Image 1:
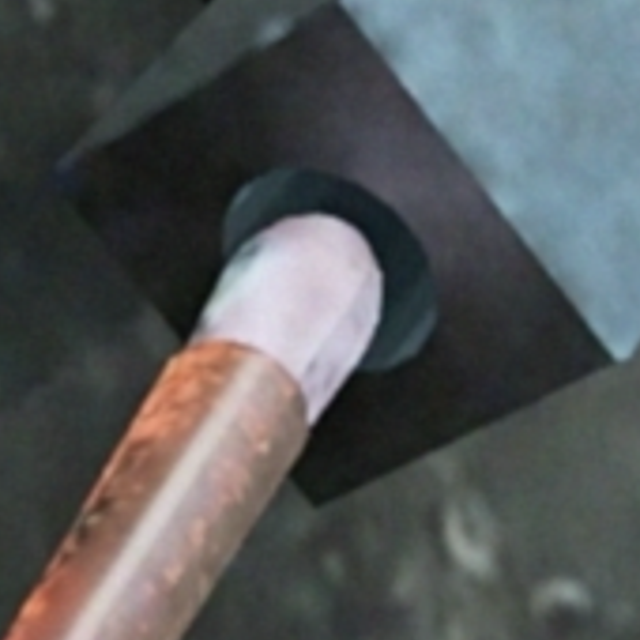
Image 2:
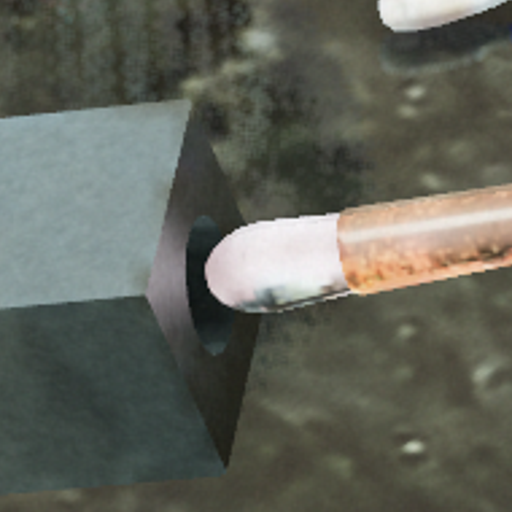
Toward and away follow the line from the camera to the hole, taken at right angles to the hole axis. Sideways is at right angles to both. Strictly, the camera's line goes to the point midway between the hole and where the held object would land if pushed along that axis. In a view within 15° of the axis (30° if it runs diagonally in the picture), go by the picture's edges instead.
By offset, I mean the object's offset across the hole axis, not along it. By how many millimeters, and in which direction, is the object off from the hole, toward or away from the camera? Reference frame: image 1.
3.1 mm toward the camera
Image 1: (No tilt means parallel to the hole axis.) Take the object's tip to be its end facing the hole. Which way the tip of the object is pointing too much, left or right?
It points too much to the left.
